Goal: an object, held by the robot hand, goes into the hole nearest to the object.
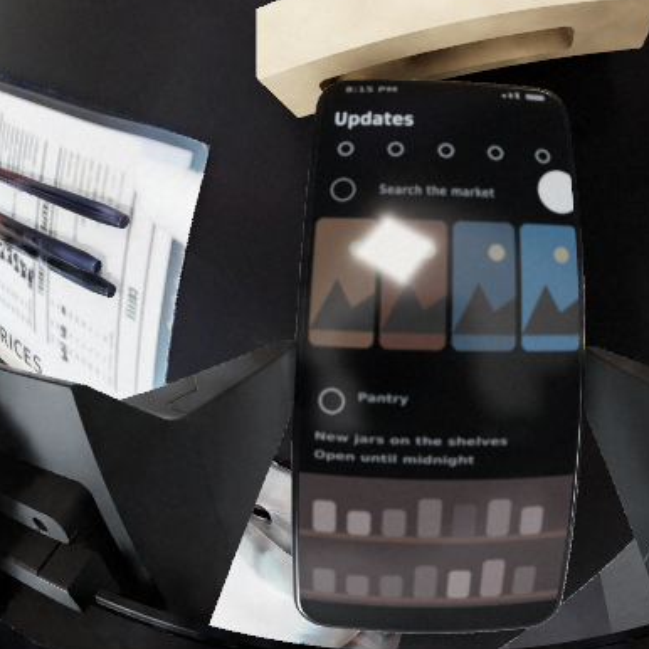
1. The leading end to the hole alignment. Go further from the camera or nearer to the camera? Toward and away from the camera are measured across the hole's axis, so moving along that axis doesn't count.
Nearer
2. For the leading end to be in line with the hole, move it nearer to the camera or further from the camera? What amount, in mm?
4.3 mm nearer
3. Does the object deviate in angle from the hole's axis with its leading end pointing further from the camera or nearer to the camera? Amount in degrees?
4° further
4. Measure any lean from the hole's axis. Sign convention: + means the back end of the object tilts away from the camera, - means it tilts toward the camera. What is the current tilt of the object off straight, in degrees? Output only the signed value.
-4
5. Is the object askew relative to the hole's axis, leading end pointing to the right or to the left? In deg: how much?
9° right
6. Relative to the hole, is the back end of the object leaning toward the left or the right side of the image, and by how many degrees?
Toward the left side, 9 degrees
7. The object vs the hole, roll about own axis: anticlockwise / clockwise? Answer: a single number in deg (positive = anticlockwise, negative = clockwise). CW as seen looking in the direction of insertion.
-13
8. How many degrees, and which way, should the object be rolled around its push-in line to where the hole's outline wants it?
13° counterclockwise.
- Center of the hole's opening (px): (447, 59)
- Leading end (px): (443, 85)
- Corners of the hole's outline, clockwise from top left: (315, 82), (575, 25), (571, 49), (330, 101)
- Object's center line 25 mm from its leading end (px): (444, 158)
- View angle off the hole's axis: 56°
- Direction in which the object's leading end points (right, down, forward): [0.04, -0.98, 0.19]
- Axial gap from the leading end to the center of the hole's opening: 6.2 mm
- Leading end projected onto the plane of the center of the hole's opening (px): (439, 69)
